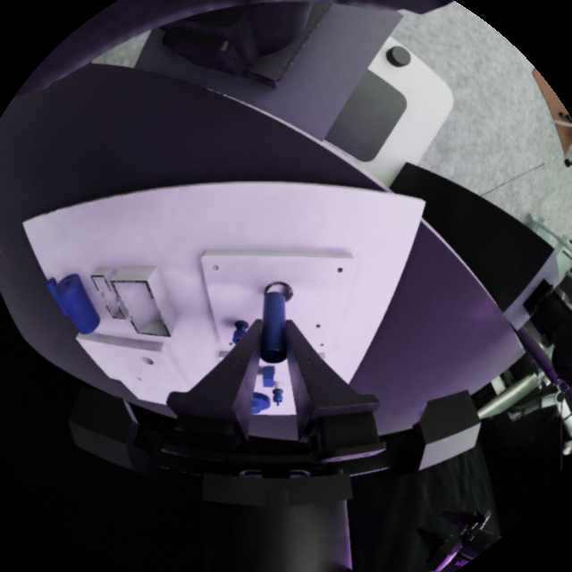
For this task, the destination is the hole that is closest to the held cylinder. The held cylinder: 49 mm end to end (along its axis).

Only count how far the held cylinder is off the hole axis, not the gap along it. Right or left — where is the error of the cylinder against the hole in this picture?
Left
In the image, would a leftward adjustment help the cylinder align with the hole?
No
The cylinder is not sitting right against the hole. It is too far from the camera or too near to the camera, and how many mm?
Too near to the camera, by 3 mm.
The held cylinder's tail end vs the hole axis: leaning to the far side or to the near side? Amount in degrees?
far side, 0.8 degrees
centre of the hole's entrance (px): (278, 293)
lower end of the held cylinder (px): (274, 299)
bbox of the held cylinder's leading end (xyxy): [263, 291, 285, 306]
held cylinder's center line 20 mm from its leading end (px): (273, 319)
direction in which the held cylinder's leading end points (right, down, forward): [-0.03, -0.64, 0.77]
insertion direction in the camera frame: [-0.03, -0.63, 0.78]
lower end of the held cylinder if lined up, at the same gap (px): (278, 302)
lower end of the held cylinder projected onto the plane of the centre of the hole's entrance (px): (274, 289)
